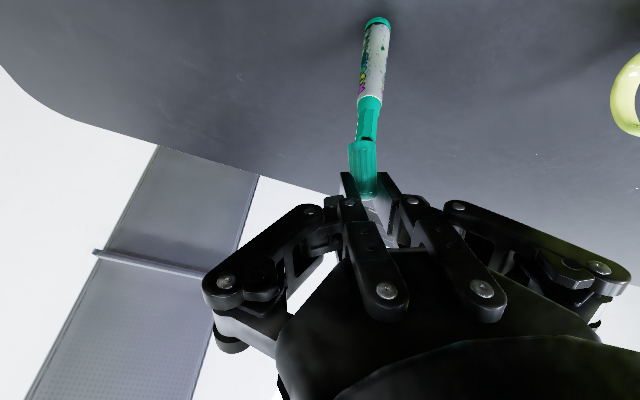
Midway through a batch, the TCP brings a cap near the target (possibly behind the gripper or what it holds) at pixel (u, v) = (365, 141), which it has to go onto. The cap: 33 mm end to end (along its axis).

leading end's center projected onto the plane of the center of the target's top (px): (362, 139)
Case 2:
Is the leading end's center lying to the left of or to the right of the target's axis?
left
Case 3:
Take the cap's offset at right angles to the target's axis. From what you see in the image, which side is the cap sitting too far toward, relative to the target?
The left
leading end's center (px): (361, 146)
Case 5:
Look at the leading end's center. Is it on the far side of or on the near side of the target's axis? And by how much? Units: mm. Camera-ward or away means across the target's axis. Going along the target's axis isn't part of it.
1.7 mm to the near side
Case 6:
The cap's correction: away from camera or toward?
Away from the camera.
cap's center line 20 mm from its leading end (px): (363, 177)
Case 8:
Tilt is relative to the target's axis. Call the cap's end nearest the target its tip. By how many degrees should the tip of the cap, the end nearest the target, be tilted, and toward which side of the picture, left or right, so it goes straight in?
9° to the right
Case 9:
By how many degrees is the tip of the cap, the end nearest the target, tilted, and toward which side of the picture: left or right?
9° to the left
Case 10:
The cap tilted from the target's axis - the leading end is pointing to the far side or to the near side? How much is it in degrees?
13° to the near side
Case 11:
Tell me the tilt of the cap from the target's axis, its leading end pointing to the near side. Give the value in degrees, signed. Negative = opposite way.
13
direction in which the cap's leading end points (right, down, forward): [-0.02, -0.97, 0.25]
